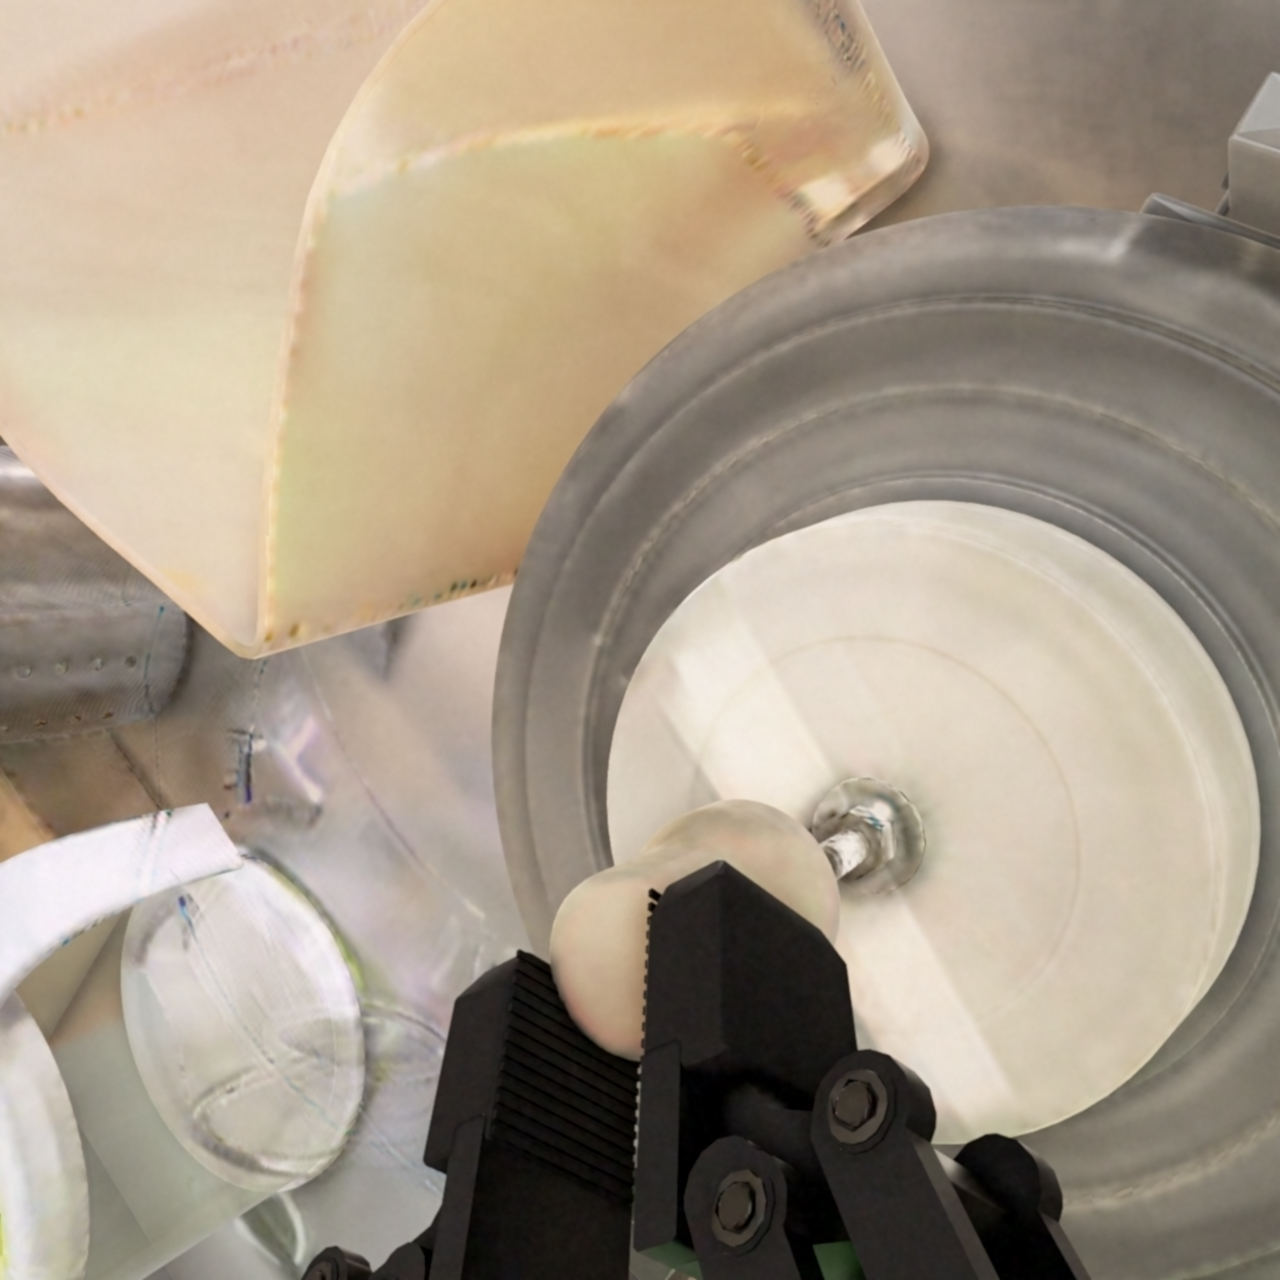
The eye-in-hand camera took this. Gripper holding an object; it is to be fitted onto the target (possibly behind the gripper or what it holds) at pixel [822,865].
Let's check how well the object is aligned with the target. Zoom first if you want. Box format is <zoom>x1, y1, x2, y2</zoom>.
<zoom>630, 710, 930, 1010</zoom>
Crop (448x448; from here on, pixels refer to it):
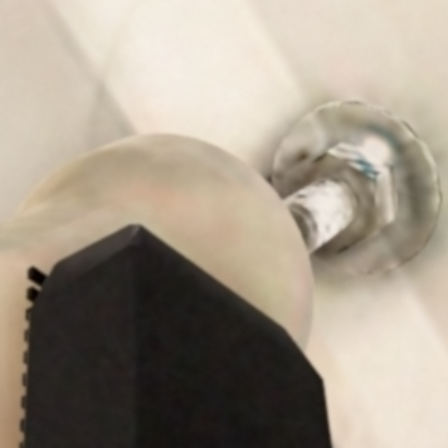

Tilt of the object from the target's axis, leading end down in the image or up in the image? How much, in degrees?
down, 1°

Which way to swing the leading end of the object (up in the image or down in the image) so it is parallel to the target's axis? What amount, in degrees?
up, 1°

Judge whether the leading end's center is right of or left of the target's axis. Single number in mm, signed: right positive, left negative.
-3.2

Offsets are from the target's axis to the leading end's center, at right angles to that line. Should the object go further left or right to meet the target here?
right

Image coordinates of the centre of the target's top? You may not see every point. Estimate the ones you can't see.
[288, 232]

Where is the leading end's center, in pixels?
[177, 277]

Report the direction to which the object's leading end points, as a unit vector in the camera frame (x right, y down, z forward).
[0.51, -0.06, 0.86]

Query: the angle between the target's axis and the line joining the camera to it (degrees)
26°

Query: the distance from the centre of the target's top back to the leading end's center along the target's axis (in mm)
14.2 mm

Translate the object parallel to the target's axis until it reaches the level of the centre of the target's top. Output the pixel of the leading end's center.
[251, 231]
